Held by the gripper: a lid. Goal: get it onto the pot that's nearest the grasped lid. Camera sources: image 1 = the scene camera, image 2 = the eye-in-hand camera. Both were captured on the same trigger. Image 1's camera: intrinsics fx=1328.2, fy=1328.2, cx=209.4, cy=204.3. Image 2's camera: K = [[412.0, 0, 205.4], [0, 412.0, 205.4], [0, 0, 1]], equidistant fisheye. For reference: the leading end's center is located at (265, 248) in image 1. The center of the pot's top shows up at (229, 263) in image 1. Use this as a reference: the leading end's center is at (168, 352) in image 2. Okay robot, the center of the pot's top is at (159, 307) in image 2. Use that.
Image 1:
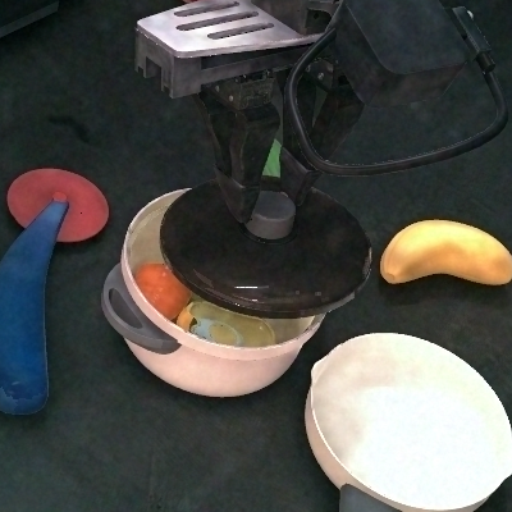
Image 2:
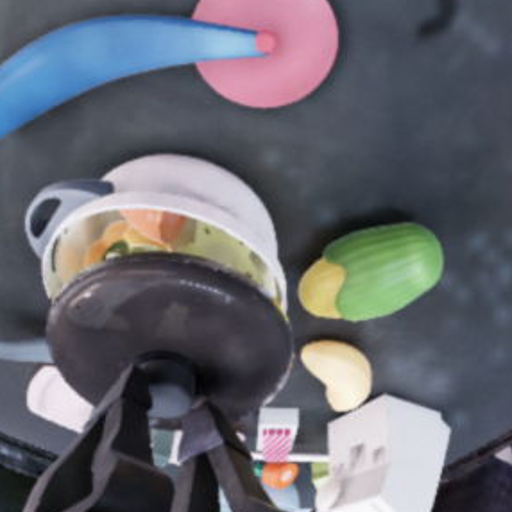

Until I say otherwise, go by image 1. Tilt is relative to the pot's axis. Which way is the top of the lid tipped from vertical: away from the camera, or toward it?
away
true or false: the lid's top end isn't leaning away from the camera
false
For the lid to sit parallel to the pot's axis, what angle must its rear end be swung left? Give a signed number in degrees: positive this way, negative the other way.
-9
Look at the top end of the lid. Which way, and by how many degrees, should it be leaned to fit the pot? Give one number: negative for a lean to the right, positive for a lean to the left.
-9°
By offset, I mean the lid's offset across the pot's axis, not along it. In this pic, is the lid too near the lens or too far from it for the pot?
Too far
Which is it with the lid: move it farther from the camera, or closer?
Move it closer to the camera, 5.8 mm.
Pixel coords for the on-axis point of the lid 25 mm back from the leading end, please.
(271, 212)
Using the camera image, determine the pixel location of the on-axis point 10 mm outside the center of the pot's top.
(234, 251)
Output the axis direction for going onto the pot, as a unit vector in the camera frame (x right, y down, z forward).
[-0.24, 0.69, 0.69]
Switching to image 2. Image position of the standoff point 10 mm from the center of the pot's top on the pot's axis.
(154, 324)
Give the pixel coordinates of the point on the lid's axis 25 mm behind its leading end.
(163, 394)
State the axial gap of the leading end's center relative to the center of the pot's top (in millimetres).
14.7 mm
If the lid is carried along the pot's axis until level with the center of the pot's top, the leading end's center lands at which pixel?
(174, 327)
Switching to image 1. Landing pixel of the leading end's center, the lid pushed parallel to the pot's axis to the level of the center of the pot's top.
(257, 266)
